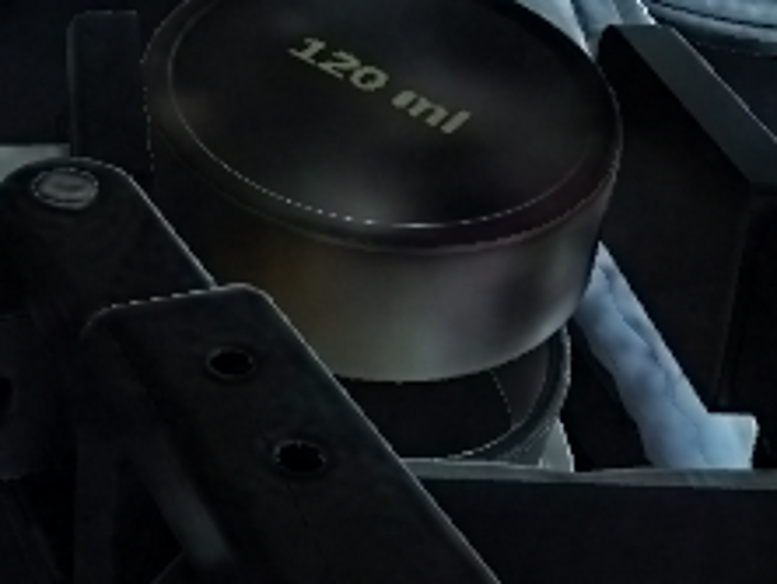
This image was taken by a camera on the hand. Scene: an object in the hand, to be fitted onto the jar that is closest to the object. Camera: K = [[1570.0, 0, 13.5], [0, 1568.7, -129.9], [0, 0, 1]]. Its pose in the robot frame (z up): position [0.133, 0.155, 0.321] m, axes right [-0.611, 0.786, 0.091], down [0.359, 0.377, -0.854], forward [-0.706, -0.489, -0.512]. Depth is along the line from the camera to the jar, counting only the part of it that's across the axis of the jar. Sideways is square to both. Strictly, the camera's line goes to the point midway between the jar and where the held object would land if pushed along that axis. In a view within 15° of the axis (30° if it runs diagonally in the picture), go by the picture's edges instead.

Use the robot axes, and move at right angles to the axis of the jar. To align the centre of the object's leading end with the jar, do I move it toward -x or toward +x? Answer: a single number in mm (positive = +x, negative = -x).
-4.1
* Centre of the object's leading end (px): x=358, y=209
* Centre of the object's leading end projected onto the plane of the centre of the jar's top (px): x=331, y=309
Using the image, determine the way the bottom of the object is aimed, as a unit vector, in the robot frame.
[-0.01, 0.09, -1.00]
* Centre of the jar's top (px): x=367, y=300
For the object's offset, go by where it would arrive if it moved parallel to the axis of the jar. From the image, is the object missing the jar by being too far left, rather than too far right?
Yes
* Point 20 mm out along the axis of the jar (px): x=406, y=165
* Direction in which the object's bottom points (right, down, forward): [-0.01, 0.88, 0.47]
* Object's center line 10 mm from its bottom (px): x=370, y=133
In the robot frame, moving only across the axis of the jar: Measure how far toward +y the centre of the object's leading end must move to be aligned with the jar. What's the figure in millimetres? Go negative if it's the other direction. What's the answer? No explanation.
2.4
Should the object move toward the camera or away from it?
away
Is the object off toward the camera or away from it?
toward
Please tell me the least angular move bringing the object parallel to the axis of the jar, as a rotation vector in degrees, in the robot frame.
[-5, 0, 0]
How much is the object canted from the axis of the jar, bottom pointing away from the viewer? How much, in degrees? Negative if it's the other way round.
-1
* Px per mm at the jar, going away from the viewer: 6.2
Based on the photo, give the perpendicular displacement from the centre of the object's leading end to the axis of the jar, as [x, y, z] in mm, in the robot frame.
[-4.1, 2.4, 0.0]
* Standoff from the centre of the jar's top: 15.0 mm
